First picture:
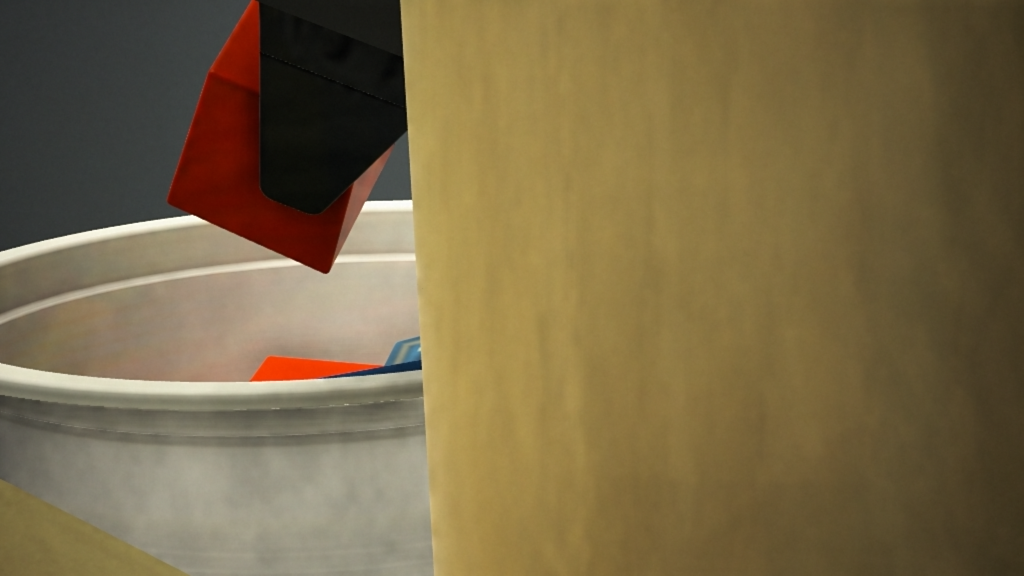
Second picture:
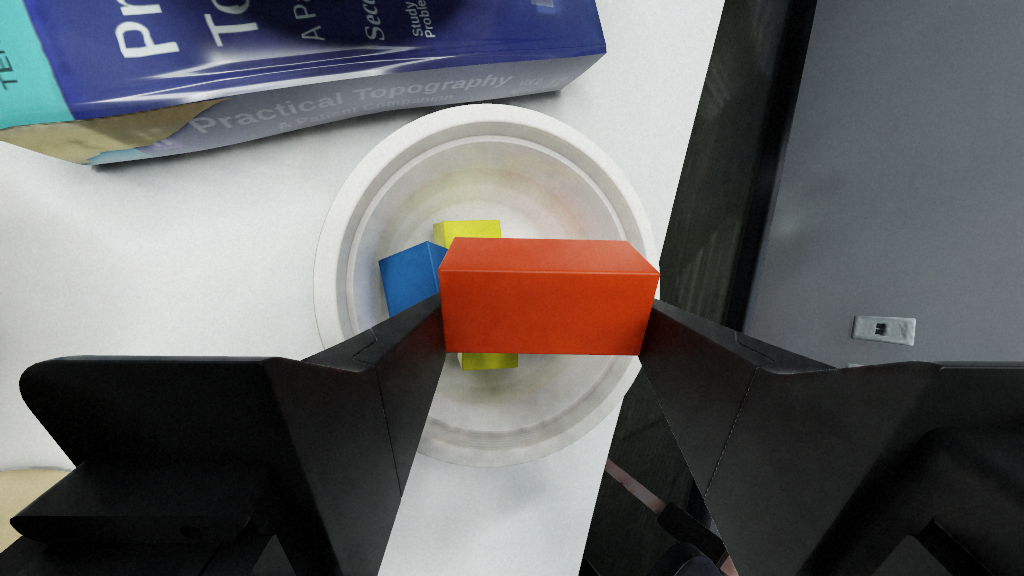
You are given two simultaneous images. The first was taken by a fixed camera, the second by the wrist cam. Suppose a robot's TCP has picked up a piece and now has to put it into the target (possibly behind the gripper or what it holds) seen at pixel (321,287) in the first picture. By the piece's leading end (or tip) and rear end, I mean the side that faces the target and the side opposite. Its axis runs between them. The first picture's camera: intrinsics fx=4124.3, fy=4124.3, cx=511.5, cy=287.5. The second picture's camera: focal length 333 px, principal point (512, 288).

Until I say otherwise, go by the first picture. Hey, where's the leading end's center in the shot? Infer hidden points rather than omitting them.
(293, 154)

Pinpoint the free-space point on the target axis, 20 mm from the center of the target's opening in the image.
(314, 175)

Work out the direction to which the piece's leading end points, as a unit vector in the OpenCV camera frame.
[-0.34, 0.75, 0.56]

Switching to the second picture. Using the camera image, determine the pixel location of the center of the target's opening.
(517, 286)

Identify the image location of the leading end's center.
(538, 277)

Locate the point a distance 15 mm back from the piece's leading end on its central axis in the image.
(541, 298)

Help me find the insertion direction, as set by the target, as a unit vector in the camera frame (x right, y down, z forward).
[-0.33, -0.01, 0.94]

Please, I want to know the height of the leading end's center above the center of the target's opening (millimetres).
24 mm

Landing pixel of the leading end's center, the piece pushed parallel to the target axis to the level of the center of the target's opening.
(515, 278)

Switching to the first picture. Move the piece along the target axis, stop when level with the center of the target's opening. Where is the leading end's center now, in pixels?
(301, 288)

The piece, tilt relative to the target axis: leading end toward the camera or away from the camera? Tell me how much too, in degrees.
Away, 27 deg

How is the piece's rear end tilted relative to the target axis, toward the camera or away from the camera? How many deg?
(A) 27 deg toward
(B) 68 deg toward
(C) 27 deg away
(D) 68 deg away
A

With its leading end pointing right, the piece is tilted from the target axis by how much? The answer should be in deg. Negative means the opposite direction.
-21

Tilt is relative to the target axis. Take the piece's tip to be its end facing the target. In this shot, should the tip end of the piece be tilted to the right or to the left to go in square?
It should be tilted to the right.

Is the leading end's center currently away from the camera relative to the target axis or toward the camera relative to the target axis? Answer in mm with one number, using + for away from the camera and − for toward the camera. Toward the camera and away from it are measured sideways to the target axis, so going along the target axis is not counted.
0

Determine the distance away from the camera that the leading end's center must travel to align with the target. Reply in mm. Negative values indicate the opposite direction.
0

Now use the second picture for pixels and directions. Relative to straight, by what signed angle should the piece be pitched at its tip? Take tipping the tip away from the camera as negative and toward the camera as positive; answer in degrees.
+20°
